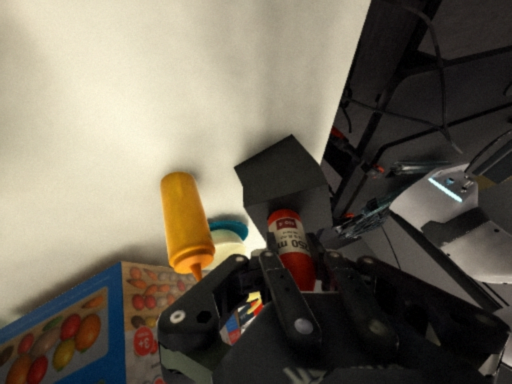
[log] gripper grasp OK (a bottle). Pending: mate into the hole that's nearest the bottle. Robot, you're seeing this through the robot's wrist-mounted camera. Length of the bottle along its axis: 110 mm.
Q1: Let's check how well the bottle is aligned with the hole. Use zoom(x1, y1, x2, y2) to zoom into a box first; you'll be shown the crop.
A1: zoom(240, 140, 400, 300)
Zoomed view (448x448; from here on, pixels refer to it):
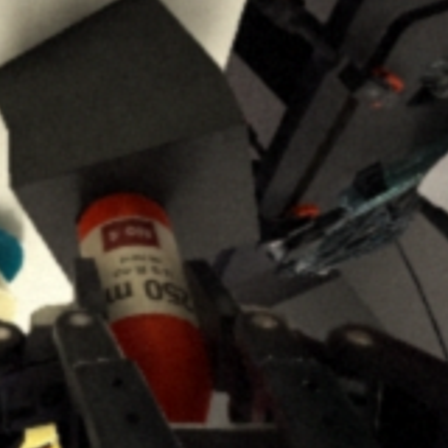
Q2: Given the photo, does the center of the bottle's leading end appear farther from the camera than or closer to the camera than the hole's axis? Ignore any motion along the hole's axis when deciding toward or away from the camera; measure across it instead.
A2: closer
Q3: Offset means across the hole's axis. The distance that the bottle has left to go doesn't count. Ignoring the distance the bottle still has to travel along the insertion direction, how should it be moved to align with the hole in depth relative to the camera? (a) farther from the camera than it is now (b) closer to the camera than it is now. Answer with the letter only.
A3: a
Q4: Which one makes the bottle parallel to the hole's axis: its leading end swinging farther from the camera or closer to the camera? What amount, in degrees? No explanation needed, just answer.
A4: closer, 12.0 degrees
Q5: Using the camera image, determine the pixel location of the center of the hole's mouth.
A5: (120, 224)
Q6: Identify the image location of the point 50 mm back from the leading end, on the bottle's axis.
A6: (145, 342)
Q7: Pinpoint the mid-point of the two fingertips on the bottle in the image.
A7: (136, 286)
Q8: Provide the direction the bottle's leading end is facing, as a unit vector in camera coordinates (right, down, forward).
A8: [-0.02, -0.55, 0.84]
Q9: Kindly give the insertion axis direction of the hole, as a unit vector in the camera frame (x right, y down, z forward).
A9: [-0.06, -0.71, 0.70]
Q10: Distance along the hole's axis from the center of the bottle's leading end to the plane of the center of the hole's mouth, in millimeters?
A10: 4.2 mm
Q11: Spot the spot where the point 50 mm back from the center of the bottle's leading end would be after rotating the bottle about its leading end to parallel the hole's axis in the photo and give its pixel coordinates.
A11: (148, 360)
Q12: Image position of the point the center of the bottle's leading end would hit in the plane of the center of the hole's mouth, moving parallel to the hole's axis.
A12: (119, 215)
